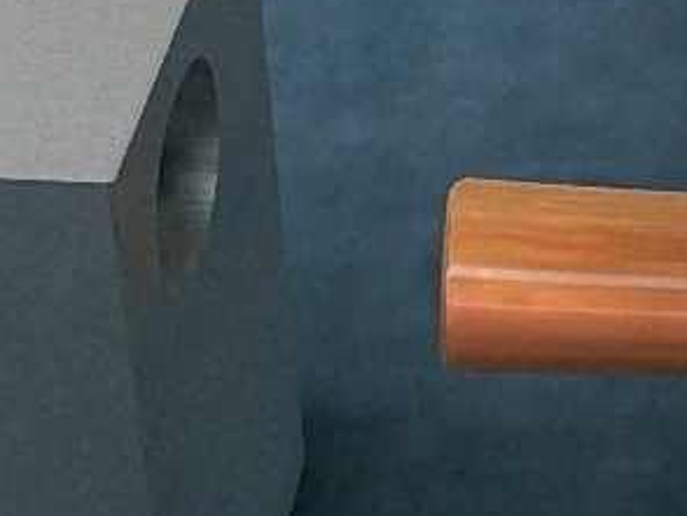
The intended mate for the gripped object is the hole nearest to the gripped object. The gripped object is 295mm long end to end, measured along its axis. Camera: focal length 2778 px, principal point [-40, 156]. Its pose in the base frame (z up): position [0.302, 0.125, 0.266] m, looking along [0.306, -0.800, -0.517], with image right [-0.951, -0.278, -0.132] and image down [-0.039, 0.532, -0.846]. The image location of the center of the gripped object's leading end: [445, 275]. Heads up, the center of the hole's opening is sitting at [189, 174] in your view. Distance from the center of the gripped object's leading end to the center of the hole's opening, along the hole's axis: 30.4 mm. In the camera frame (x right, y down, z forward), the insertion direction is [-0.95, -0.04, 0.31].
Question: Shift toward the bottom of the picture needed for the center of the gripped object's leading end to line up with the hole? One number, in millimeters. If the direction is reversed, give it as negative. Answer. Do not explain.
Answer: -11
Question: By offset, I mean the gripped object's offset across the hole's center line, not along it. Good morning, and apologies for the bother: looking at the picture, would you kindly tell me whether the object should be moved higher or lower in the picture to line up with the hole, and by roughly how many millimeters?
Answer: Higher, by 11 mm
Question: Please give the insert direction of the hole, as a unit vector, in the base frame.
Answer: [1.00, 0.00, 0.00]
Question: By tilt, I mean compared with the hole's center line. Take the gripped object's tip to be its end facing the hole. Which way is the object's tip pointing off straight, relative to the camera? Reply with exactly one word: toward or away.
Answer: toward
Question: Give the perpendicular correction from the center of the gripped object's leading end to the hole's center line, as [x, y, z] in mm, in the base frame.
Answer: [0.0, 1.2, 13.8]
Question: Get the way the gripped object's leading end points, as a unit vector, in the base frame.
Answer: [1.00, 0.09, 0.04]
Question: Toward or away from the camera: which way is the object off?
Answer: Away from the camera
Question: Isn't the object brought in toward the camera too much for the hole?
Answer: No
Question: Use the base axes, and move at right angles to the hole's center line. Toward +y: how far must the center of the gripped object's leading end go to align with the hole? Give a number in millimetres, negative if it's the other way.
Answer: 1
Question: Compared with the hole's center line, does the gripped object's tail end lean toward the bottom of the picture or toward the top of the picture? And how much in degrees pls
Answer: up, 1°
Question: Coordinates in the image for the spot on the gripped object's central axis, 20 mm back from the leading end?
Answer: [613, 281]
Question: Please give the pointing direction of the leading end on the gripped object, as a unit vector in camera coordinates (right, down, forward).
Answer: [-0.98, -0.03, 0.21]
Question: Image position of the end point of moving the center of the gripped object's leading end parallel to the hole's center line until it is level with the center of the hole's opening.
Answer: [201, 262]
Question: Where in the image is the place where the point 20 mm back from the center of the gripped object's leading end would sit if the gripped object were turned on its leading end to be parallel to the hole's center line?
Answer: [613, 283]
